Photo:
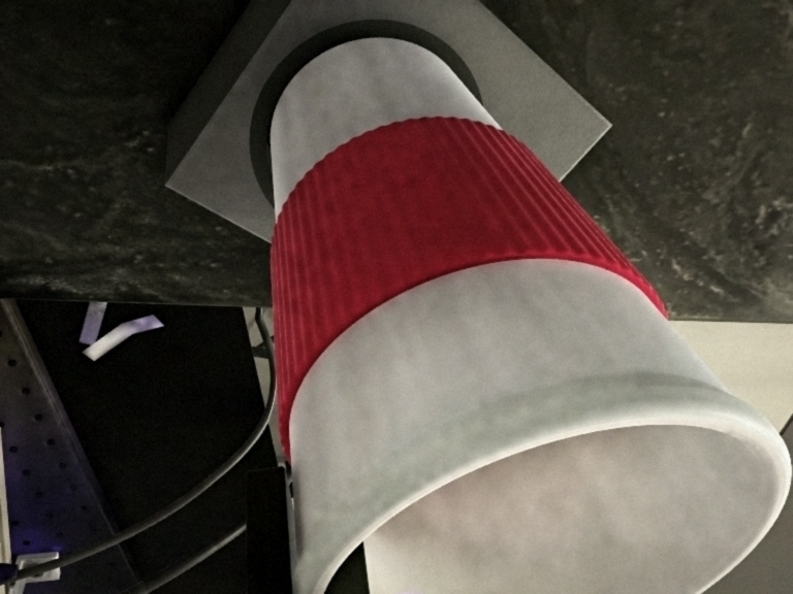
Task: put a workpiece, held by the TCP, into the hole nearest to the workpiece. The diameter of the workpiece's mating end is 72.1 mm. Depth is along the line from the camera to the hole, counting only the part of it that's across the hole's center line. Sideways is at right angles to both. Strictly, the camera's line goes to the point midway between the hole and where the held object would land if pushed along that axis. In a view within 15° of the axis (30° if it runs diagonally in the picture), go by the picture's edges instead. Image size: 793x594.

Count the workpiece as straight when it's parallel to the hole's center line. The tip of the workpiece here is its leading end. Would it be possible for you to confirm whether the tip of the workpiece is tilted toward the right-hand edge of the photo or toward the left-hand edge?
It is tilted toward the right-hand edge.
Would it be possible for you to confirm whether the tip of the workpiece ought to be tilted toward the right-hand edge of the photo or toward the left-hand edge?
It ought to be tilted toward the left-hand edge.
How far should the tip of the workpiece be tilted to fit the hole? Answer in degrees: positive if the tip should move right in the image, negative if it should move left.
-3°
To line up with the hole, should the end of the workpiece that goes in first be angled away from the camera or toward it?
away
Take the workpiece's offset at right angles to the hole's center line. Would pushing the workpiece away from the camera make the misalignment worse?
No
